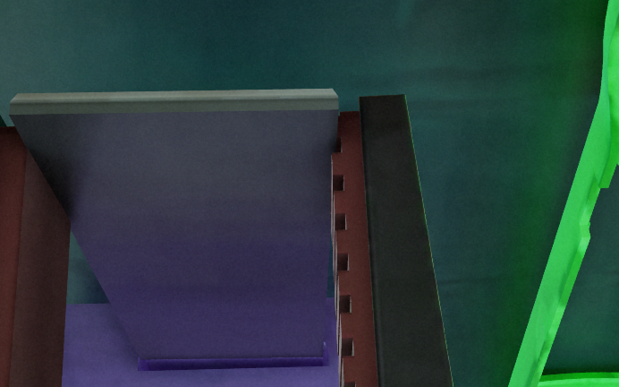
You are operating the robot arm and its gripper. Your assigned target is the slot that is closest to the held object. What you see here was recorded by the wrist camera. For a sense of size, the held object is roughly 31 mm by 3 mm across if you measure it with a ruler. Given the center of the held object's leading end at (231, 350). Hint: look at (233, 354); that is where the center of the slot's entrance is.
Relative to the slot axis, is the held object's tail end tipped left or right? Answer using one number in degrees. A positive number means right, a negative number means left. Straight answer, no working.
-2
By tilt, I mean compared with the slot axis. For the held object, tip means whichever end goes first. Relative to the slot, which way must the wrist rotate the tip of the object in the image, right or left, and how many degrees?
Left, 2 degrees
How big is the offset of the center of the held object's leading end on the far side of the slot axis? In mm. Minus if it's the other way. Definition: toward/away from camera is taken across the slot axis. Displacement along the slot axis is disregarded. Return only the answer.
-0.2
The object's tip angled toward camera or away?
away
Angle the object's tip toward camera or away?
toward
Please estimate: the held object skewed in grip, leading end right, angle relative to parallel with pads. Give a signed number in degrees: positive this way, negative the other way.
-1
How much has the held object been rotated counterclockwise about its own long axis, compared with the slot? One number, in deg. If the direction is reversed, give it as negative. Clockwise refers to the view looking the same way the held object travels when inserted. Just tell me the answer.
-1
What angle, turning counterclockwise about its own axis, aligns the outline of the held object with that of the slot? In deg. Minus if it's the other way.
+1
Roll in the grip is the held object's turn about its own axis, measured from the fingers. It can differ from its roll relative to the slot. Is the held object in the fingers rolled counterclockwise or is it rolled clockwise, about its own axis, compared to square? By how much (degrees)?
Clockwise, 1 degree
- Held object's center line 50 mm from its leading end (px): (209, 251)
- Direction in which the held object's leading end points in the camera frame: [0.01, 0.42, 0.91]
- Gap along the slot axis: 3.0 mm
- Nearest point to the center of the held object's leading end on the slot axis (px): (233, 348)
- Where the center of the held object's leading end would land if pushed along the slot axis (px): (232, 355)
